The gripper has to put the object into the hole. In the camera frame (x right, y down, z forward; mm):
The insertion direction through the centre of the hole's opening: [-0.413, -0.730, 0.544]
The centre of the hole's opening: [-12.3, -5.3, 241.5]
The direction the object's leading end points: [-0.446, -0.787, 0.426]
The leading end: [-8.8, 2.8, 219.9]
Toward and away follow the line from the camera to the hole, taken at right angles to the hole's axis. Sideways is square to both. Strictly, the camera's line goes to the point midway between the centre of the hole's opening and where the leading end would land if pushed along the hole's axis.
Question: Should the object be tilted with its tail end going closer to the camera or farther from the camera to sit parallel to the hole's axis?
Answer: closer

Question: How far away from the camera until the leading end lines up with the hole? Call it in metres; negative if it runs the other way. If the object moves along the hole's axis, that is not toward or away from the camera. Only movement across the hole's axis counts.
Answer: 0.0133

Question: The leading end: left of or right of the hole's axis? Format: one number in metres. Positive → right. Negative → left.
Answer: -0.0016

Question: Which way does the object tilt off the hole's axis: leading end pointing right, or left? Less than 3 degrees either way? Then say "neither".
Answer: neither
